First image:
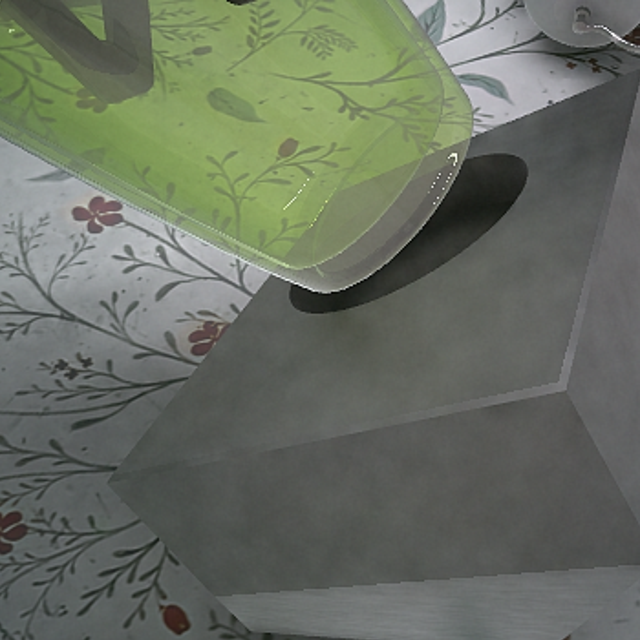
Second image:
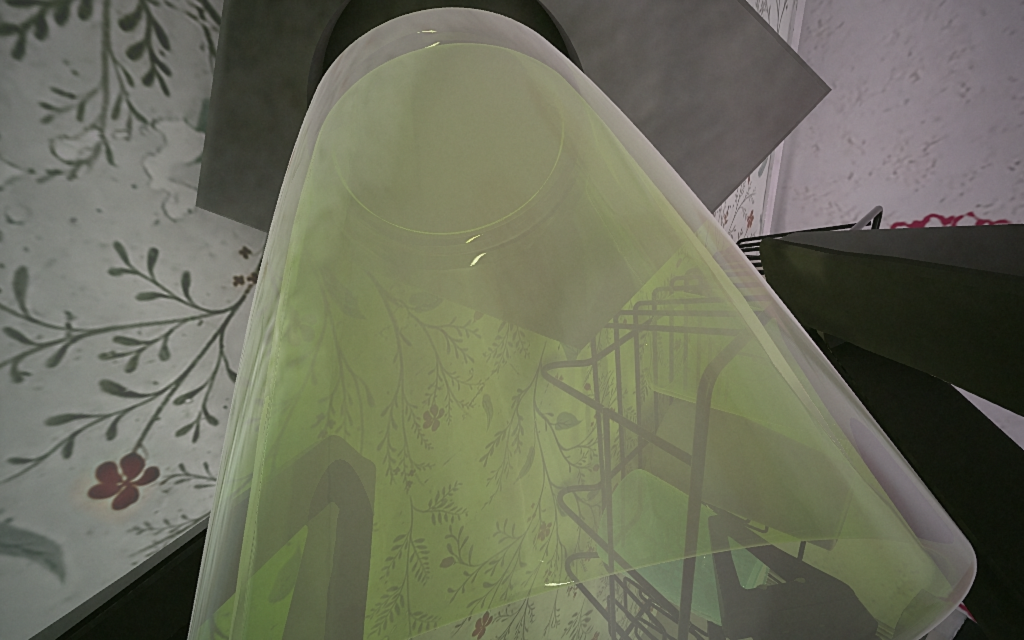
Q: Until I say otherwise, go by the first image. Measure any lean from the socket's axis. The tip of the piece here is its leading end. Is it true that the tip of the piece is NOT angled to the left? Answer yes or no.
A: yes
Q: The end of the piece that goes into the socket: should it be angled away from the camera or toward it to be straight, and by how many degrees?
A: Toward the camera, 8°
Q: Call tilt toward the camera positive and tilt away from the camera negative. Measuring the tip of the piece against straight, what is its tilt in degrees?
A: -8°
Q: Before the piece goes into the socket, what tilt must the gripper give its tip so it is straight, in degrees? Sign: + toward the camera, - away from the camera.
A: +8°
